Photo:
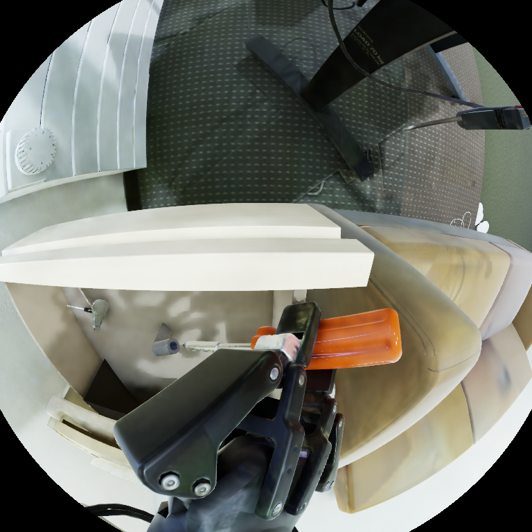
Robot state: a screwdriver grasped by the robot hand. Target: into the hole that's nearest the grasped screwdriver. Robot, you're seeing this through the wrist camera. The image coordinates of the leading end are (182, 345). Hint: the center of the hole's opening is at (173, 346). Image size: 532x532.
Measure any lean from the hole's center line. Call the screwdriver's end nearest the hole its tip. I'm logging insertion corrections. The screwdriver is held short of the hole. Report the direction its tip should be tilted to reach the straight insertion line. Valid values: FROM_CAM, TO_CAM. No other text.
TO_CAM
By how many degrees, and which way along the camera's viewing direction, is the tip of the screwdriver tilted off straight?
10° away from the camera
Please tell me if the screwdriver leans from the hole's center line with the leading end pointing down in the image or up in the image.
Up
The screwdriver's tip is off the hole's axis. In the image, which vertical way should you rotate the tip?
Down
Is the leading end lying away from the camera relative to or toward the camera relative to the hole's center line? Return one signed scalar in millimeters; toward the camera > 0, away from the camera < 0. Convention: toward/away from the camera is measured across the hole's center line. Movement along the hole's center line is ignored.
+1.2
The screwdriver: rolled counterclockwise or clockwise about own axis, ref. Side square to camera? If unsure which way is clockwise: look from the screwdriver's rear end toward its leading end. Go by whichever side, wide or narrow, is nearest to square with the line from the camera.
Counterclockwise
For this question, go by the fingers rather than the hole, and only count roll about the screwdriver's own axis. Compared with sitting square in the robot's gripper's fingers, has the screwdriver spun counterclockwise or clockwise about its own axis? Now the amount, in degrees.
Can't tell exactly from this view: probably between 47° clockwise and 13° clockwise. A closer look or another angle would help.
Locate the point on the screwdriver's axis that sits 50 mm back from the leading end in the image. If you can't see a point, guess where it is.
(213, 347)
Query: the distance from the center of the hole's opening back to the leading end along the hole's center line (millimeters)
17.4 mm
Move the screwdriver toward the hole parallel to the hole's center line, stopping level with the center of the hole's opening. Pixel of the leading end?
(173, 347)
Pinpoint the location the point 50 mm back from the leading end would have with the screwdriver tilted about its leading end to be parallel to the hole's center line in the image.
(218, 337)
